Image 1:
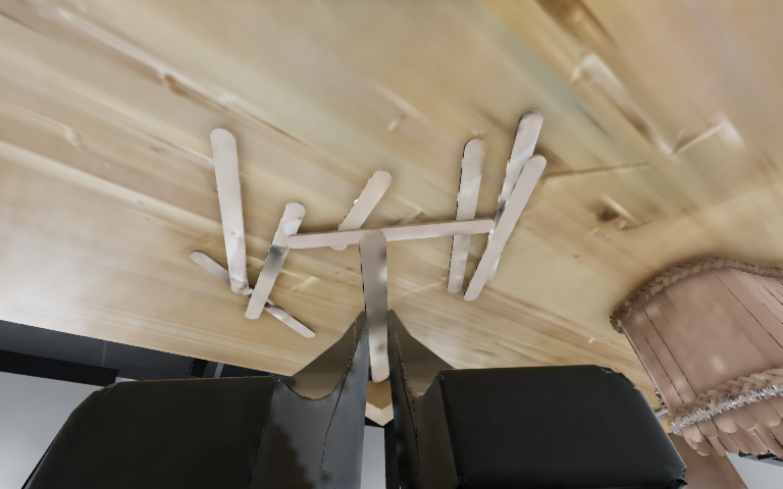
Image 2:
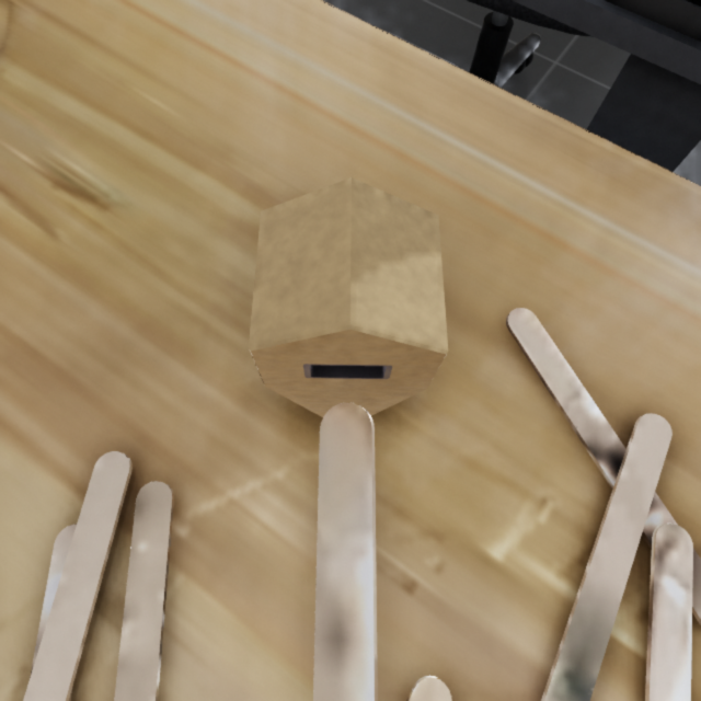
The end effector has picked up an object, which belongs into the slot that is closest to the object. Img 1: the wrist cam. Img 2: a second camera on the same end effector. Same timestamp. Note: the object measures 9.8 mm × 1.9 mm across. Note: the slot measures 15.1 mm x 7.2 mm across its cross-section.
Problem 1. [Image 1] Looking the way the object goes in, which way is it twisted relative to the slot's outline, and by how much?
Counterclockwise, 19.1°
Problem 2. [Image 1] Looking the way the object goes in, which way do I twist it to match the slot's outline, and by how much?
Clockwise, 19.1°
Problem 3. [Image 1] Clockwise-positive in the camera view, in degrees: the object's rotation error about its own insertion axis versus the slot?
-19.1°
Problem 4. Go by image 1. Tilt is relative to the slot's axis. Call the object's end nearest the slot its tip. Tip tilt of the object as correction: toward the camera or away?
As correction, the tip should be tilted 2.9° away from the camera.
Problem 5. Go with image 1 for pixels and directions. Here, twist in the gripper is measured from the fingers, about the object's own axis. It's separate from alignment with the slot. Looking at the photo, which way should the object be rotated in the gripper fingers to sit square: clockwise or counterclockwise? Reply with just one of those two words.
clockwise
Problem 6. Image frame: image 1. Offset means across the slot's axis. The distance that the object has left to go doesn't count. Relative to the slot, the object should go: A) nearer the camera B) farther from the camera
B
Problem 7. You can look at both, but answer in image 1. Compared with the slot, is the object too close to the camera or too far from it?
Too close
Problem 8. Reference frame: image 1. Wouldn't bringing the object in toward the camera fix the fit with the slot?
No
